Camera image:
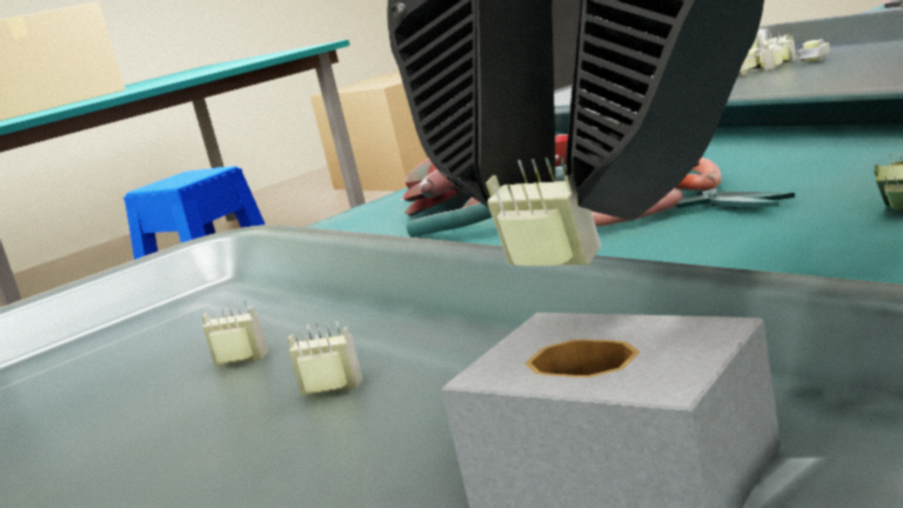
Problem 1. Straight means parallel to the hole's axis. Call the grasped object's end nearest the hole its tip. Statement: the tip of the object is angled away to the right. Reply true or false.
true
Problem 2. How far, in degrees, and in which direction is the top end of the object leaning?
6° to the left
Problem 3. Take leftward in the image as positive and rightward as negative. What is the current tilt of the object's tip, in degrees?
-6°
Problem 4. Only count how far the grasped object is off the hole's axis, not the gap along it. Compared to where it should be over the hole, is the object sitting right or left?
left
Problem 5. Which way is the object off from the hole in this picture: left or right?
left
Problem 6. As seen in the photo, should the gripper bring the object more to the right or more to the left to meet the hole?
It should bring it more to the right.
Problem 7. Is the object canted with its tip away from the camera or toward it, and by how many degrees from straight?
Tip away from the camera, 11°
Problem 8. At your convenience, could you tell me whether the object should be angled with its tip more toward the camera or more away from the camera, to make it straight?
Toward
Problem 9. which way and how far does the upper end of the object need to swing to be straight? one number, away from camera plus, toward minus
+11°
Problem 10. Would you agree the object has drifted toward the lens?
Yes
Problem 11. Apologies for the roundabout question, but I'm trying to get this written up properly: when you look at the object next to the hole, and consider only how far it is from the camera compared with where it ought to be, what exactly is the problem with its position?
It's too close to the camera
